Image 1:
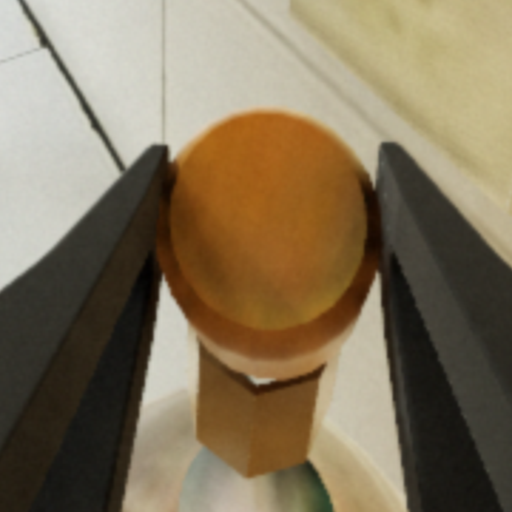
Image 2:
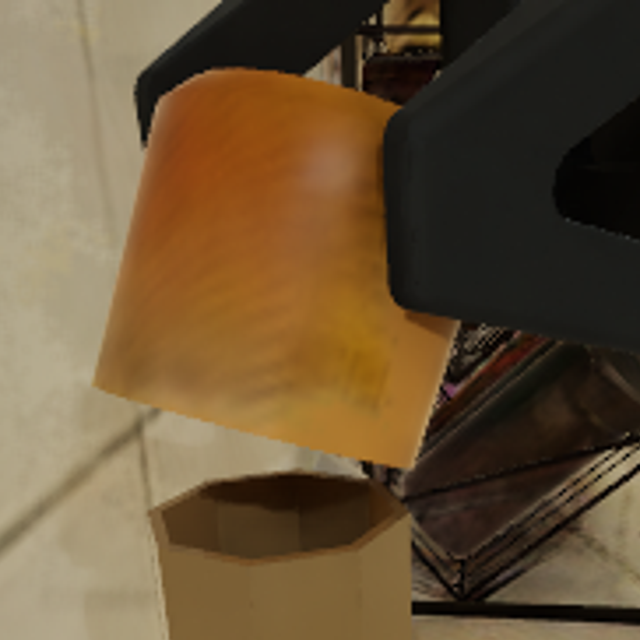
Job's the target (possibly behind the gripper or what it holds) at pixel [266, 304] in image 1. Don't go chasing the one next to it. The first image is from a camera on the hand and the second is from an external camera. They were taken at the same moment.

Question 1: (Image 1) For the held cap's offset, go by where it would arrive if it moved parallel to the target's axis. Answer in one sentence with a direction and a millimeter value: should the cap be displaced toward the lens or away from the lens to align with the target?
It should be displaced 1.7 mm toward the lens.

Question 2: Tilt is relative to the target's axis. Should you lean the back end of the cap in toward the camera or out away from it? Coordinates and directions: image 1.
away

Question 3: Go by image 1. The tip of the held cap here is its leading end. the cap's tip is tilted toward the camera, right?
no
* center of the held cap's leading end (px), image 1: (271,259)
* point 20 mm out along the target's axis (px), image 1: (274,228)
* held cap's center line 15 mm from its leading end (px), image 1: (275,236)
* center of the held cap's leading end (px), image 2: (255,426)
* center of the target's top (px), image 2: (276,512)
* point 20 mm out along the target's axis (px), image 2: (261,319)
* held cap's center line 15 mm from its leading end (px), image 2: (291,275)
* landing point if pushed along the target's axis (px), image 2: (262,516)
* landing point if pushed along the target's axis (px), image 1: (267,294)

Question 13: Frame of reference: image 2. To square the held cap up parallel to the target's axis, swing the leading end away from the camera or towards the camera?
away
